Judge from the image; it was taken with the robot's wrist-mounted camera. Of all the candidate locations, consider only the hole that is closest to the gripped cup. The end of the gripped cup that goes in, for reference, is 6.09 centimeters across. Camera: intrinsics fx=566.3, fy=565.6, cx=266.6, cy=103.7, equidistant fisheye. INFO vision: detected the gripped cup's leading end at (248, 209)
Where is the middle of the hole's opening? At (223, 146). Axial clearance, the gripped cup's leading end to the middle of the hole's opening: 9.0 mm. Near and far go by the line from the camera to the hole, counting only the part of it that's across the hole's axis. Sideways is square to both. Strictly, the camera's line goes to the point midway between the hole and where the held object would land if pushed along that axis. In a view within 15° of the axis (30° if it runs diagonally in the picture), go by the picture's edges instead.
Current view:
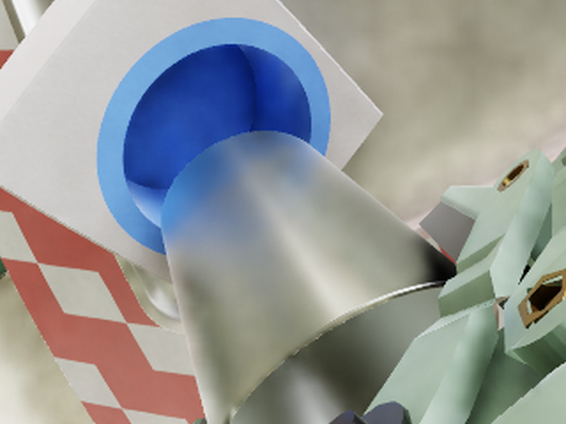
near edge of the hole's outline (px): (154, 80)
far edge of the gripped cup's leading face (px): (296, 249)
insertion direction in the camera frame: [-0.49, -0.29, 0.82]
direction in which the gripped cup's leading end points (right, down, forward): [-0.37, -0.41, 0.83]
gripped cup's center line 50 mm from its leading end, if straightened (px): (346, 300)
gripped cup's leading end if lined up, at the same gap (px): (237, 157)
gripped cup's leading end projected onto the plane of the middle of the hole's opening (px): (234, 197)
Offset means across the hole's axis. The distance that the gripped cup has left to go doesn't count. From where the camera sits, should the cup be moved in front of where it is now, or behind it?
in front
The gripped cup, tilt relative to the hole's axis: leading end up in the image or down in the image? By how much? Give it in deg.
up, 10°
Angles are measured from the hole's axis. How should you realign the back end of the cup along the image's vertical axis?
Tilt it up
